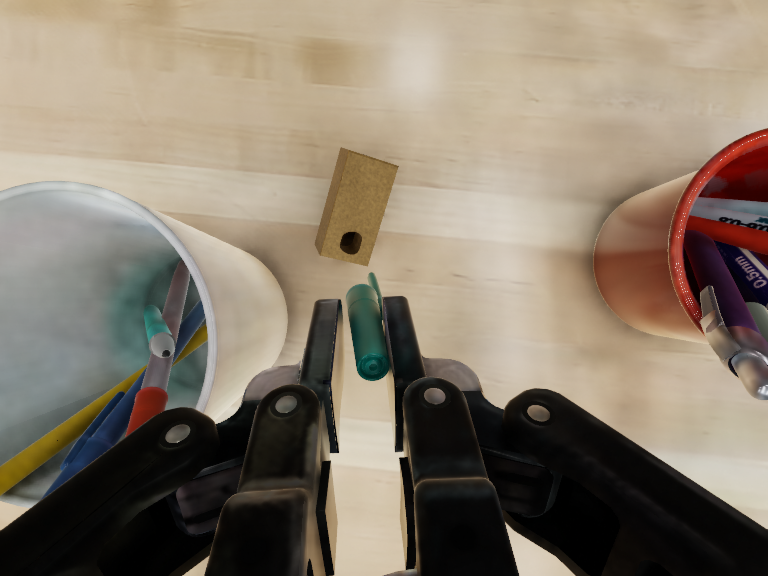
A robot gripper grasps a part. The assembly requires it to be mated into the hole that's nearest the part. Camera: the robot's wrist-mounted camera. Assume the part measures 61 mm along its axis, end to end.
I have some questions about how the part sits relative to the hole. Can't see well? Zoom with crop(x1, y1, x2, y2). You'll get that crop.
crop(320, 210, 440, 330)
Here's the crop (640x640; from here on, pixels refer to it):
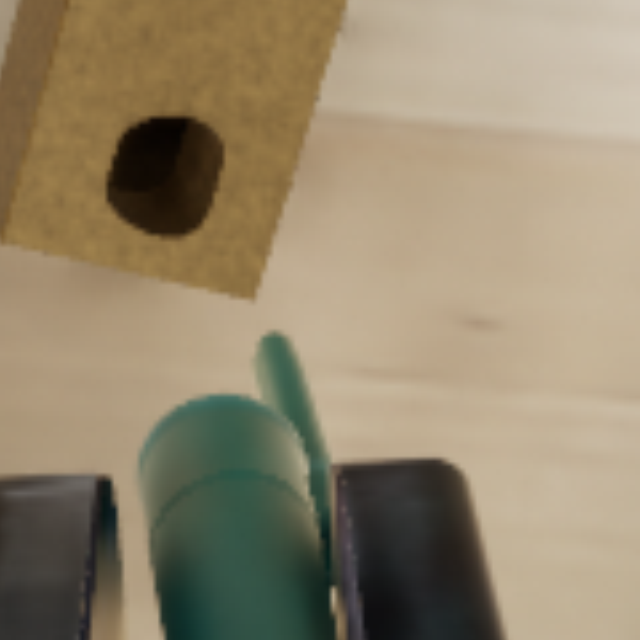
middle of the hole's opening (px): x=164, y=175
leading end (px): x=271, y=350
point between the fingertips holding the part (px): x=231, y=606
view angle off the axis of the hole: 18°
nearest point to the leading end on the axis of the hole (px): x=259, y=300
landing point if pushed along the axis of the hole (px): x=175, y=219
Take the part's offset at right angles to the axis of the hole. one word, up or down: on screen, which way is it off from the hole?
down
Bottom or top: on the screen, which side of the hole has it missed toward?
bottom
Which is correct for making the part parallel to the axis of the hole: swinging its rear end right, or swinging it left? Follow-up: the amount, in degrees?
right, 9°
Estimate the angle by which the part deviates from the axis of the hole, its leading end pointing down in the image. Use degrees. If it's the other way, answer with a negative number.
-2
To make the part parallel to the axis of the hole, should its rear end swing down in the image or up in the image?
up
